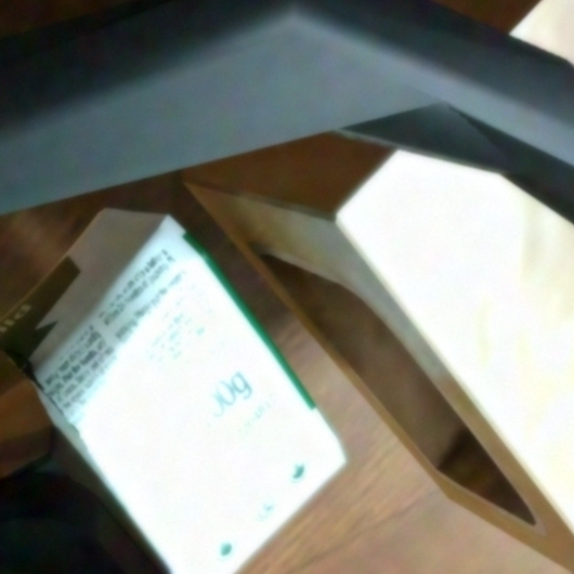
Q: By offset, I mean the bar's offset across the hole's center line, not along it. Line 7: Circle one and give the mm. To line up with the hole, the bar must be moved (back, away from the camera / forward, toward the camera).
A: Forward, toward the camera, 5.4 mm

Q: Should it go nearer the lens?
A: Yes

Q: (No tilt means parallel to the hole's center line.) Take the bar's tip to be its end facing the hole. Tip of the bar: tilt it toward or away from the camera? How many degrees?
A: Toward, 8°

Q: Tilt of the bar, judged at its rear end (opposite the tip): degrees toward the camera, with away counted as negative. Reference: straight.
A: 8°

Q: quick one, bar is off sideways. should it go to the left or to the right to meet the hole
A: to the right
